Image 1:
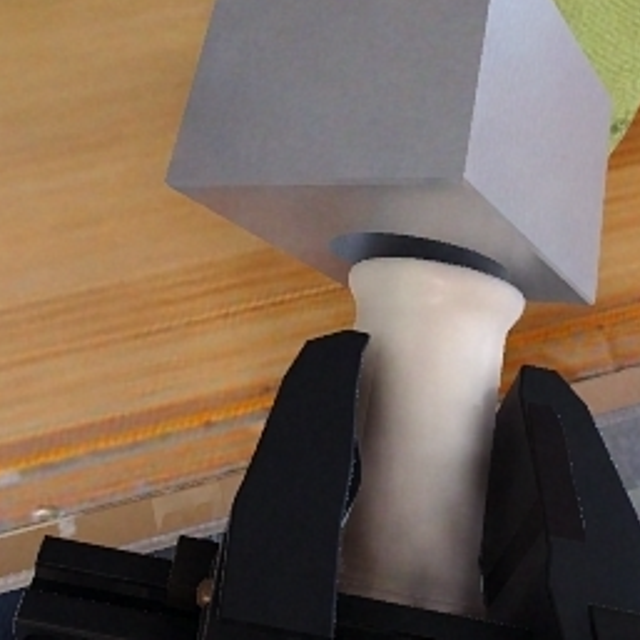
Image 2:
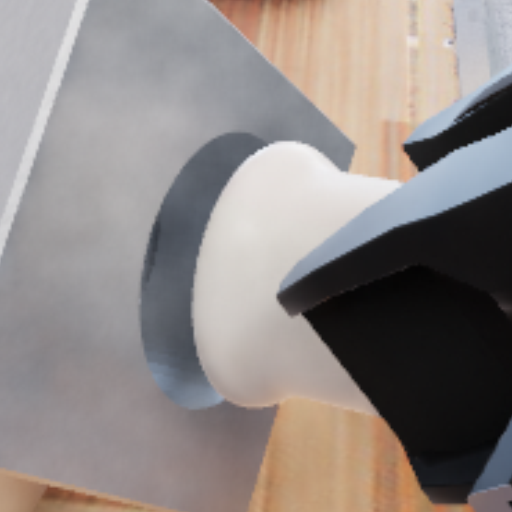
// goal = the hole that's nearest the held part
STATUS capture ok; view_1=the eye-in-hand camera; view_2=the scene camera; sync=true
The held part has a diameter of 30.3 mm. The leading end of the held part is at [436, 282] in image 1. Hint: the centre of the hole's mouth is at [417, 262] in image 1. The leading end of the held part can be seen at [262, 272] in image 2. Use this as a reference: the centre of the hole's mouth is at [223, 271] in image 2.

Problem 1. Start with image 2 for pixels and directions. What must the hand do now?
Move the held part 0.7 mm down in the image and 5.1 mm closer to the camera. Then guide it straight in.
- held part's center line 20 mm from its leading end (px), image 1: [418, 399]
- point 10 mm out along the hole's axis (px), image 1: [408, 319]
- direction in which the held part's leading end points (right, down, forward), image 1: [0.20, -0.91, 0.36]
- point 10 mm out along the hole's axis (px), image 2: [302, 287]
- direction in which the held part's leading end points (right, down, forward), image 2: [-0.87, -0.18, 0.45]
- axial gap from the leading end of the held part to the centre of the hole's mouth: 2.0 mm
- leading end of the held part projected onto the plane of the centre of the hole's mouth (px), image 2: [247, 269]
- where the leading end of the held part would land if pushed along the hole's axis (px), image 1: [438, 271]
